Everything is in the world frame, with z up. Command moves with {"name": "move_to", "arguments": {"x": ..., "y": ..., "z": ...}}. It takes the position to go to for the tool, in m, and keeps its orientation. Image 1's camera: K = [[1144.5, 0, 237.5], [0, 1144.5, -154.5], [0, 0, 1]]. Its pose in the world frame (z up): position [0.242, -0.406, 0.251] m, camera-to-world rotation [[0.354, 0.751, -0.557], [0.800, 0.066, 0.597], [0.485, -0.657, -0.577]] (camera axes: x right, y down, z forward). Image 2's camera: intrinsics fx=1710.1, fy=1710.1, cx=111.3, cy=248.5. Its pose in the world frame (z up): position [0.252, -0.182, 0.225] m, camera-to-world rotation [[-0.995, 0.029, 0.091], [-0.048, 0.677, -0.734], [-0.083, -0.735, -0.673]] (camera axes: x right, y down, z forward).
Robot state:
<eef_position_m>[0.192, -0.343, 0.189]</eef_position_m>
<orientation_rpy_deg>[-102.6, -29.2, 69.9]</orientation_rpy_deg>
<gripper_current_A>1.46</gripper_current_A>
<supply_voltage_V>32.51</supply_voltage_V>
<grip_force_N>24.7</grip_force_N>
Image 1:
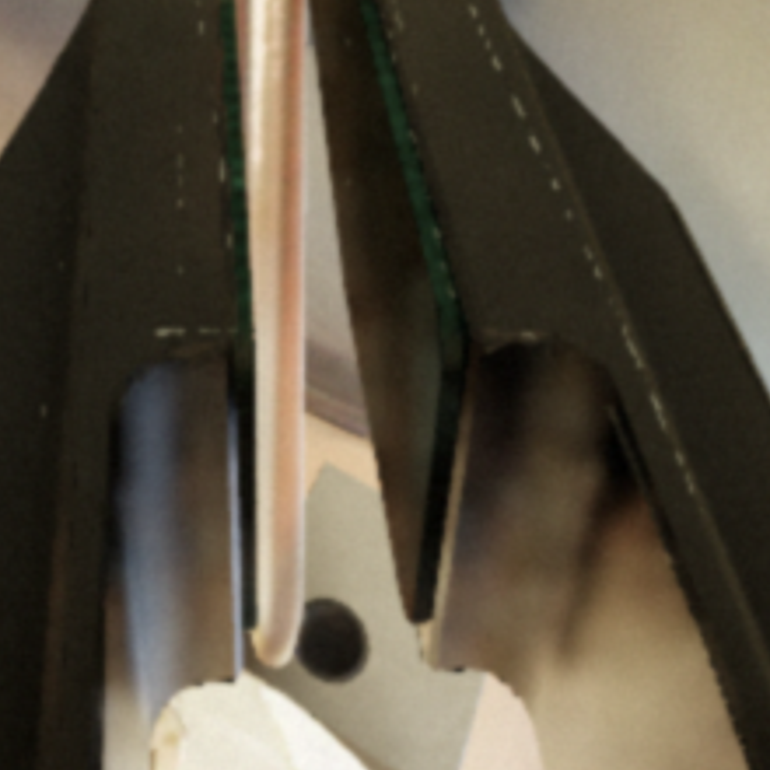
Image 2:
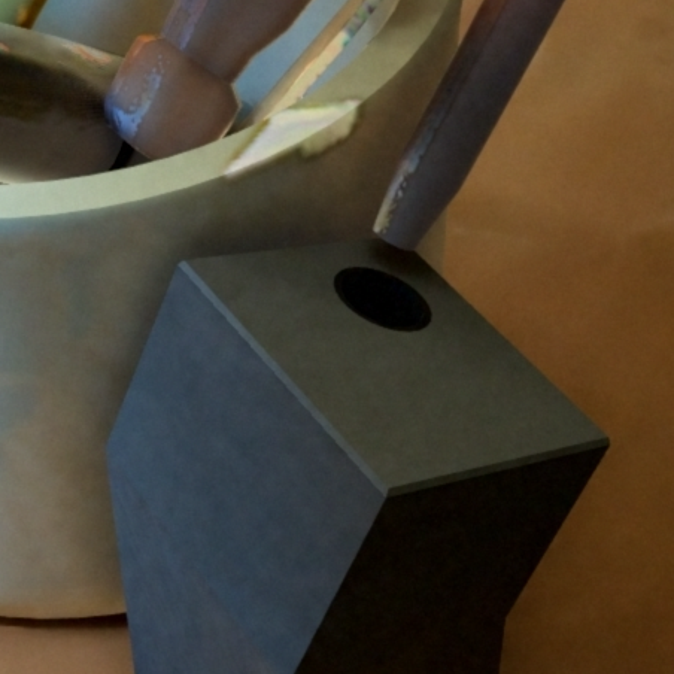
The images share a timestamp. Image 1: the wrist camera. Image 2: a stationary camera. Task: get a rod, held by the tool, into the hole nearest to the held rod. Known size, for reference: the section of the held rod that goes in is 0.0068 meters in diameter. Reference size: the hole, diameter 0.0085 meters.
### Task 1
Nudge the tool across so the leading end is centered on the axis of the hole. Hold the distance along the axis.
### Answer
{"name": "move_to", "arguments": {"x": 0.193, "y": -0.335, "z": 0.191}}
